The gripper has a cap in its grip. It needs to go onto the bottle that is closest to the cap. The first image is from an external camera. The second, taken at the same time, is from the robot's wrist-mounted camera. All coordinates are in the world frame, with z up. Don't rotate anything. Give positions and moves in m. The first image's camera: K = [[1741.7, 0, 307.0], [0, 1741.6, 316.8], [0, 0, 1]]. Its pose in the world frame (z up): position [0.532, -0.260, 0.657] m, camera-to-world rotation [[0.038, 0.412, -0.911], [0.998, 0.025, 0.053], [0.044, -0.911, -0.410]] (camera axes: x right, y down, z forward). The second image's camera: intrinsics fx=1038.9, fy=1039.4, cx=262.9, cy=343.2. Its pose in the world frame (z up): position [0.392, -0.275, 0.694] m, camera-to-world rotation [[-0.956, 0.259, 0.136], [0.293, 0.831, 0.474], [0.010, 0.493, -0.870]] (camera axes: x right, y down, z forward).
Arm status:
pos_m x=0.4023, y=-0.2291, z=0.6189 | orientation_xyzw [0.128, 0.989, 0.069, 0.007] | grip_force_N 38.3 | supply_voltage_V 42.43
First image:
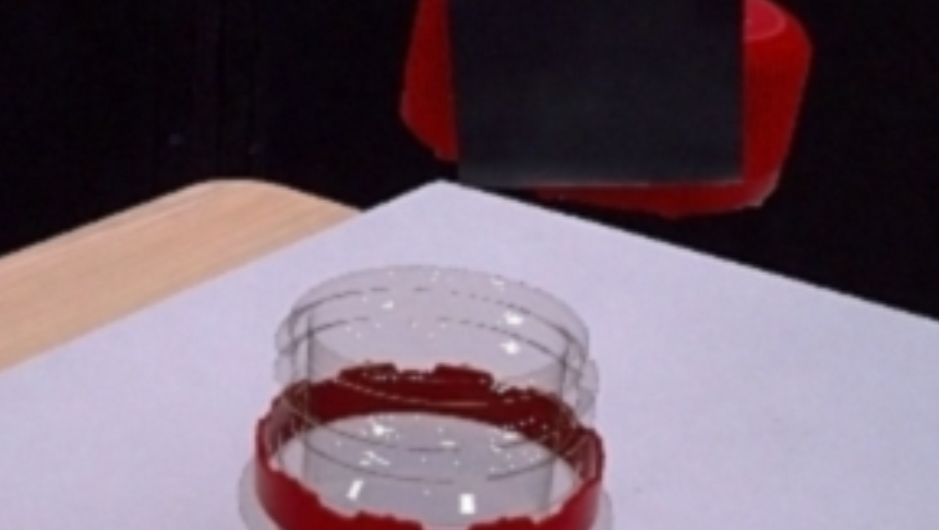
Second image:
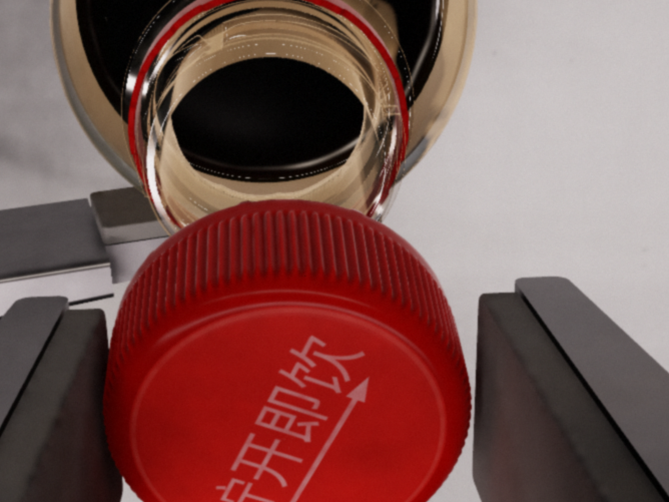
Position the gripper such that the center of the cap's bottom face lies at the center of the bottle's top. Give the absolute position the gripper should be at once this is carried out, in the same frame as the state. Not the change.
x=0.4002, y=-0.2393, z=0.6022

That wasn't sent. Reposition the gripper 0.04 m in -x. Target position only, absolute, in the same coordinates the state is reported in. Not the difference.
x=0.3623, y=-0.2291, z=0.6189
